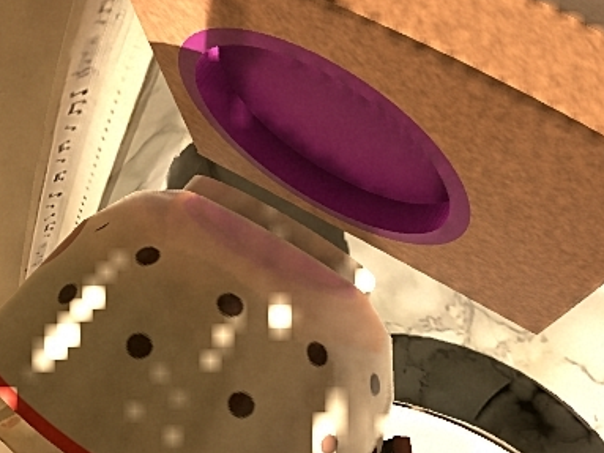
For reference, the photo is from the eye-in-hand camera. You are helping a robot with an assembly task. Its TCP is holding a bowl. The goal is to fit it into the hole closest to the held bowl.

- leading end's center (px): [284, 230]
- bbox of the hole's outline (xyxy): [194, 44, 449, 234]
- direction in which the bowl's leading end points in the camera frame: [0.49, -0.87, 0.11]
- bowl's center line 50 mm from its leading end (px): [188, 400]
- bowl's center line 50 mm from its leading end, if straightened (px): [180, 398]
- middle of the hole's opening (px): [316, 148]

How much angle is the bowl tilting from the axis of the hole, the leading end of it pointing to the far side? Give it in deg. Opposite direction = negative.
-8

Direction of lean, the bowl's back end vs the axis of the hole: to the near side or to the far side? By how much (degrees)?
far side, 8 deg
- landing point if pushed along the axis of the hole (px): [325, 165]

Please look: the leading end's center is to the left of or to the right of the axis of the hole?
right

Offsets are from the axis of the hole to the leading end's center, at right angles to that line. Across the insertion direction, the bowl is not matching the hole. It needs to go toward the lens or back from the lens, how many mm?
Toward the lens, 6.6 mm.
